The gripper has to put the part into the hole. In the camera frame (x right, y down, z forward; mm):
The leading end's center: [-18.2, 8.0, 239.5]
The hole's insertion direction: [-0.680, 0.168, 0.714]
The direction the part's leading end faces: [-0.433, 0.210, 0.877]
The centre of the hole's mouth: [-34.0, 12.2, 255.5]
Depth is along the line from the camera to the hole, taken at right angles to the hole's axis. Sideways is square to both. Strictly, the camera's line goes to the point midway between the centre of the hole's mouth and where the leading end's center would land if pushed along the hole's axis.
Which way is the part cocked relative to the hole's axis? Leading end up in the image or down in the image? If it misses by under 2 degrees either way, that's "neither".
down

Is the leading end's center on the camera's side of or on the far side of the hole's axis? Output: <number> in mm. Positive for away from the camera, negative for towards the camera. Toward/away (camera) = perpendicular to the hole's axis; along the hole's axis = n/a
0

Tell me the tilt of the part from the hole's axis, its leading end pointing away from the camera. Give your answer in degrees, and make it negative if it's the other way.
16

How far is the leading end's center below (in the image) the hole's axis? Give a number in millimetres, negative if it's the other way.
0
